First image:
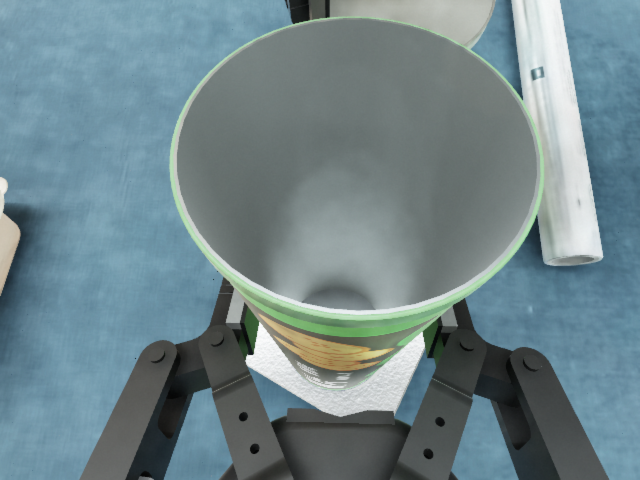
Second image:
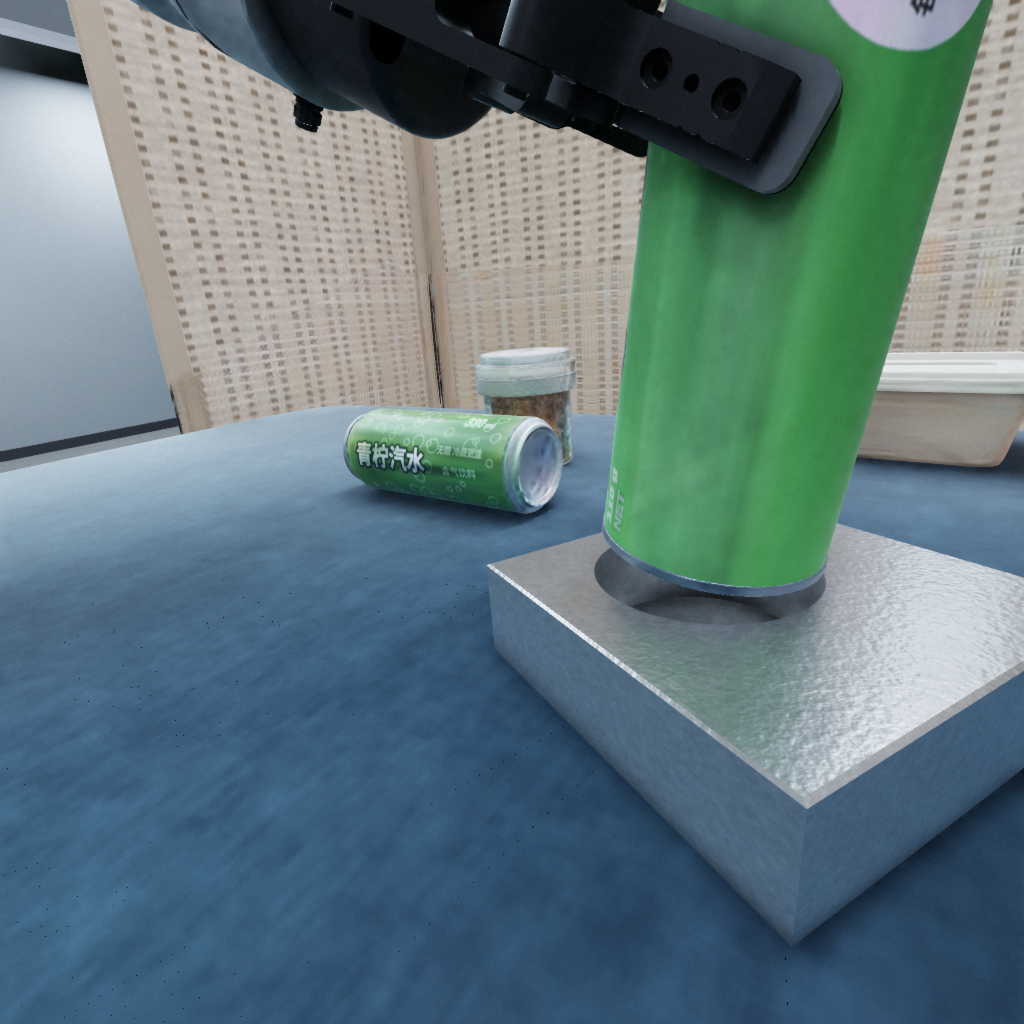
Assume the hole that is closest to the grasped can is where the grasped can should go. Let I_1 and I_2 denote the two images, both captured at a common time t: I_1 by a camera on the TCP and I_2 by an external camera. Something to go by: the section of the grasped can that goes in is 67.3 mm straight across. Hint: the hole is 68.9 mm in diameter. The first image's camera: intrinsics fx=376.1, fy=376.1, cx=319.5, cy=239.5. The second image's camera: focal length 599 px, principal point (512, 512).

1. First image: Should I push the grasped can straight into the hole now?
No. Tilt the grasped can's upper end 9 degrees toward the bottom of the picture, pivoting on its bottom. Shift the grasped can 3.6 mm right. Then guide it straight in.
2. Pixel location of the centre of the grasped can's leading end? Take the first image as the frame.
(335, 337)
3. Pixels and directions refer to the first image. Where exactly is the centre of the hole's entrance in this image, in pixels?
(340, 338)
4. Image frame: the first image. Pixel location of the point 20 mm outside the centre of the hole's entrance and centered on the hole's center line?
(340, 337)
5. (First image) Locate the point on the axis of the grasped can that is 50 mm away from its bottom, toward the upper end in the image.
(336, 320)
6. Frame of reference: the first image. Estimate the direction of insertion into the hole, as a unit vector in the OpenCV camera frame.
[0.04, 0.27, 0.96]
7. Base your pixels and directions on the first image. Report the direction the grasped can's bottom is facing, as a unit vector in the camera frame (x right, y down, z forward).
[0.02, 0.42, 0.91]
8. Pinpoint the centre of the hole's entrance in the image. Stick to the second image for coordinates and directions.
(703, 569)
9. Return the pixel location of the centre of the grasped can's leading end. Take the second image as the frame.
(708, 538)
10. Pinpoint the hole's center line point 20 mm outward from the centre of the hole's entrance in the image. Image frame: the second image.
(705, 509)
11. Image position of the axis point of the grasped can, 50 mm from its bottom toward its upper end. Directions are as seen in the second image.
(740, 380)
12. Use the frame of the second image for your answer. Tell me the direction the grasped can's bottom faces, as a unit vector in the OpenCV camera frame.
[-0.04, 0.91, 0.42]
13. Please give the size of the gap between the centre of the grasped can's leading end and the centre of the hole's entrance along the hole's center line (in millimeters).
9.2 mm
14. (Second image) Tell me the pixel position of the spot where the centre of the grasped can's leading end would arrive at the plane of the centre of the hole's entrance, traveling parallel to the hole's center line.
(707, 565)
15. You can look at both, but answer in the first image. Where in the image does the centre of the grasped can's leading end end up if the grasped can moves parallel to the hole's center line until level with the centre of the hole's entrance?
(335, 337)
